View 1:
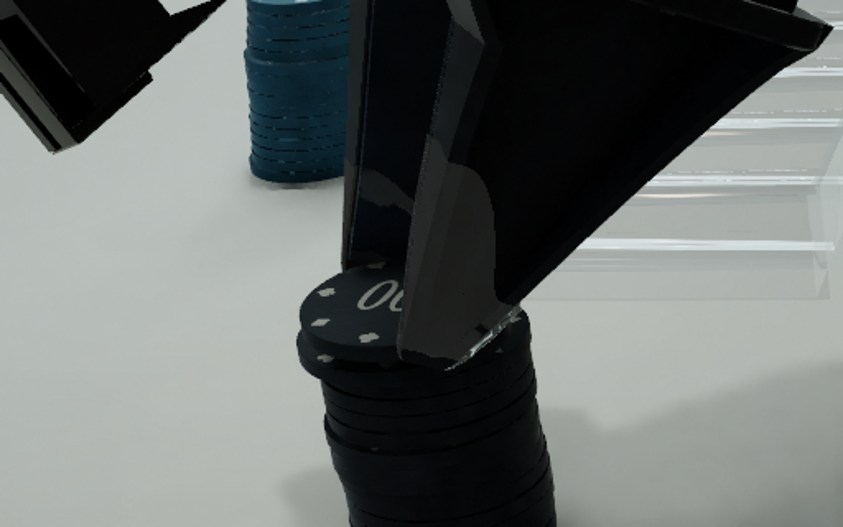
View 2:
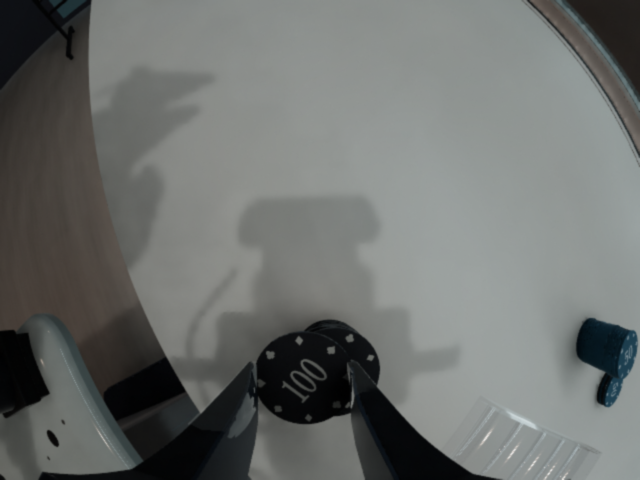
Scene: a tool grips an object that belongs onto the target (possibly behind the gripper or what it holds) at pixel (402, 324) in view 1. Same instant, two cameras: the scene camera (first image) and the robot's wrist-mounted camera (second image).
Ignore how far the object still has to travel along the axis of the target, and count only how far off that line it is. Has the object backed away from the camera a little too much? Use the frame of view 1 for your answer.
No
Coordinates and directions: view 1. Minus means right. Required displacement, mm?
2.0 mm
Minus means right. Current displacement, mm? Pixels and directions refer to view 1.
-2.0 mm
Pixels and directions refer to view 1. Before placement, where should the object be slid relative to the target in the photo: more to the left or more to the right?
It should be slid more to the left.
